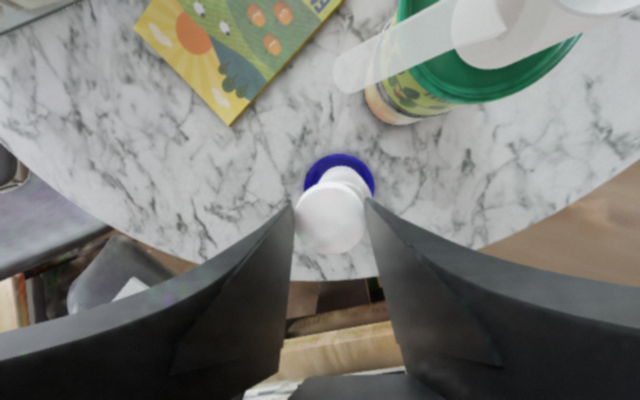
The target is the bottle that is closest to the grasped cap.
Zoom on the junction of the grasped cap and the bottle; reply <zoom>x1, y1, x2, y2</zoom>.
<zoom>260, 150, 390, 280</zoom>
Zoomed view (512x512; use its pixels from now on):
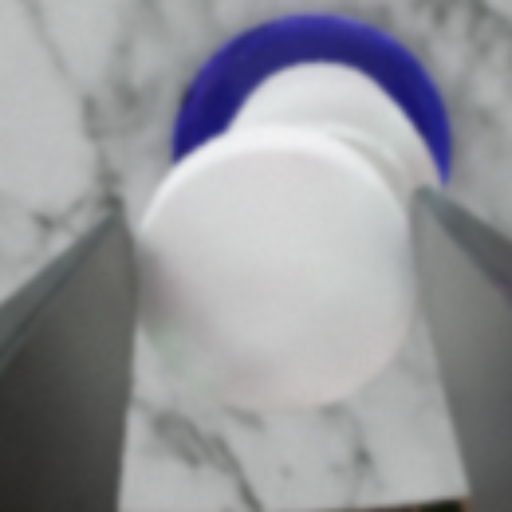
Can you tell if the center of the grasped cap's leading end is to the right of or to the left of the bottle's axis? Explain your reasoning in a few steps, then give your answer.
Leading end at (274, 254), bottle at (321, 236)
Gap along the axis ≈ 16.5 mm
Pushed straight on, it lands at (278, 227)
Its miss has a component of 43.8 px left
Scale that way ≈ 5.12 px/mm
Offset = 43.8 / 5.12 = 8.6 mm
Final answer: left
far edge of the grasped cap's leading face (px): (270, 371)
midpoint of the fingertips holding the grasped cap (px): (263, 217)
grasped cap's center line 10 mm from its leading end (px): (275, 277)
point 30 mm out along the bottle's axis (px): (324, 291)
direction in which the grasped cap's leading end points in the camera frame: [0.02, -0.31, 0.95]
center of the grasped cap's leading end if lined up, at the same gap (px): (323, 263)
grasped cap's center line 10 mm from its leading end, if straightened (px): (272, 273)
